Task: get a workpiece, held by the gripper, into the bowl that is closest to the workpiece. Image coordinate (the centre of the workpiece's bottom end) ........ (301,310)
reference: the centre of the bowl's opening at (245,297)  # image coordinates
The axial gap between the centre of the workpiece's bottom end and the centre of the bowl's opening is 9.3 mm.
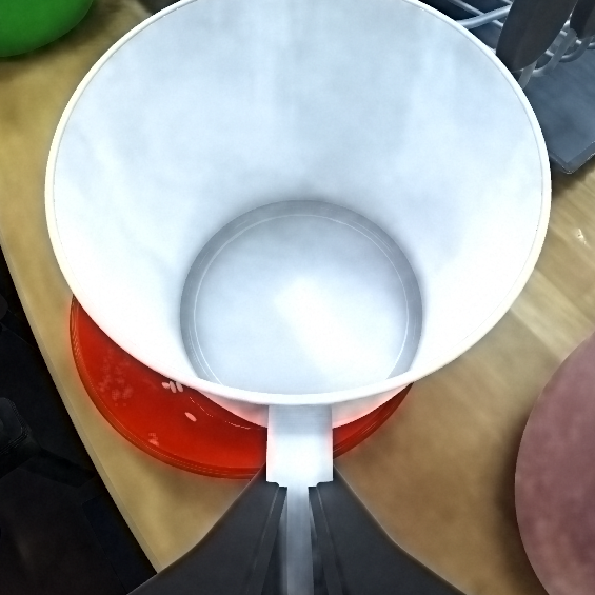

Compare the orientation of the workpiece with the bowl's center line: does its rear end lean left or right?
left
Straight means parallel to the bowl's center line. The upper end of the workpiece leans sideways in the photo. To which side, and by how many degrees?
Left, 2°
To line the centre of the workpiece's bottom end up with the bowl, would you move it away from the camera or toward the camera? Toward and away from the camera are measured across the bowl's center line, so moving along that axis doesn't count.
away
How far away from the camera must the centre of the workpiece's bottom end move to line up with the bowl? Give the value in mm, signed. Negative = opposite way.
+11.4
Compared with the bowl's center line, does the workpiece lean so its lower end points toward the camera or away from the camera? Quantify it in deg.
12° away
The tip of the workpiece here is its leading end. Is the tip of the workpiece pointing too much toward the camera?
No
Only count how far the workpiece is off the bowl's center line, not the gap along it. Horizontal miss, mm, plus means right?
15.5 mm
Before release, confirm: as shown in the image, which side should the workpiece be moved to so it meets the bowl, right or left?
Left
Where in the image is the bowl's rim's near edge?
(258,470)
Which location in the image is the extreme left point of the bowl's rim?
(80,309)
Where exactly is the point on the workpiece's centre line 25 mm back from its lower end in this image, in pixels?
(300,277)
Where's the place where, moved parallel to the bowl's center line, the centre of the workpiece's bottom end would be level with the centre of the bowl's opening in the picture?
(301,326)
